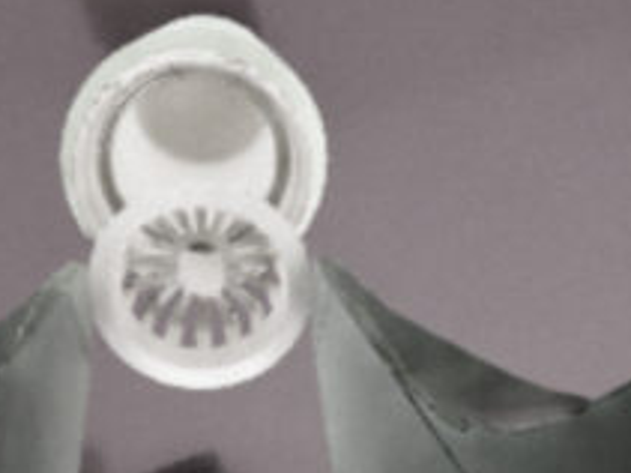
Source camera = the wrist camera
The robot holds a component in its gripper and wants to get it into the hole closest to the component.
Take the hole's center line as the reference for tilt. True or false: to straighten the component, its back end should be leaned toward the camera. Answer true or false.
true
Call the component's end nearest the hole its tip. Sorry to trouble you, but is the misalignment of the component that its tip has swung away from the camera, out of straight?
No
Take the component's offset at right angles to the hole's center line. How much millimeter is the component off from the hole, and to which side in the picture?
4 mm to the right
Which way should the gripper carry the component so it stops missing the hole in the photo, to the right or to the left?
It should carry it to the left.
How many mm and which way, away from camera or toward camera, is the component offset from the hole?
16 mm away from the camera.
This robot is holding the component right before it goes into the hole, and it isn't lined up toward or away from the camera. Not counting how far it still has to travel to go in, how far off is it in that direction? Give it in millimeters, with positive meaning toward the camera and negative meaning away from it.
-16 mm
